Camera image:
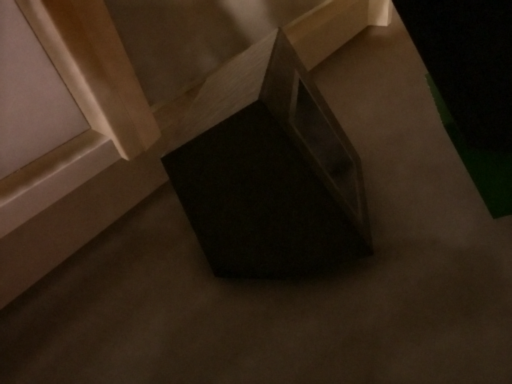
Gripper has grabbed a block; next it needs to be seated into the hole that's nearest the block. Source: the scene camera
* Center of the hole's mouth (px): (329, 147)
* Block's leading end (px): (458, 147)
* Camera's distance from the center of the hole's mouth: 11.3 cm
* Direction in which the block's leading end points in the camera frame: [-0.74, 0.35, 0.57]
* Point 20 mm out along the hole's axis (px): (388, 120)
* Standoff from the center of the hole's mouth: 34.2 mm
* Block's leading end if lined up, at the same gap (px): (438, 98)
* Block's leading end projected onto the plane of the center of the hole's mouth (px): (348, 188)
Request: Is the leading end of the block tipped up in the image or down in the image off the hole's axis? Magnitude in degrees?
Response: Down, 2°
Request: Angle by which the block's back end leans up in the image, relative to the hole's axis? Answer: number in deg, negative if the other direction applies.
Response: 2
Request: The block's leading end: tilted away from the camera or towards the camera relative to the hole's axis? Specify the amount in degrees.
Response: Away, 5°
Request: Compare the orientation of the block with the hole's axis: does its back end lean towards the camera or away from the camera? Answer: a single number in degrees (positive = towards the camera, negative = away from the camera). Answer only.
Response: 5
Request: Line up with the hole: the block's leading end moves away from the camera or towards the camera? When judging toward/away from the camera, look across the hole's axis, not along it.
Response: Towards
